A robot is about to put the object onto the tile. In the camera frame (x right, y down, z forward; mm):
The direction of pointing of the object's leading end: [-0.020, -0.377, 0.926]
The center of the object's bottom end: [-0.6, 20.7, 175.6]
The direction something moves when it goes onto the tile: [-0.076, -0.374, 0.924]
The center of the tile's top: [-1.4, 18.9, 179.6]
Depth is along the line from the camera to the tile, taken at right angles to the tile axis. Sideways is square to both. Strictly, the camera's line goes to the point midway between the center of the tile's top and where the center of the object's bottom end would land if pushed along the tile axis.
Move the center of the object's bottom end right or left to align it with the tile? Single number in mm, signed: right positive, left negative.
-0.5
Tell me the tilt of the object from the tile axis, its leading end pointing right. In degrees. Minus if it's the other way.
3
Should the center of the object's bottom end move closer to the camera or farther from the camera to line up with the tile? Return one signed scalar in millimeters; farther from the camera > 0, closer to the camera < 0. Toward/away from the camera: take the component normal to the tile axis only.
-0.3
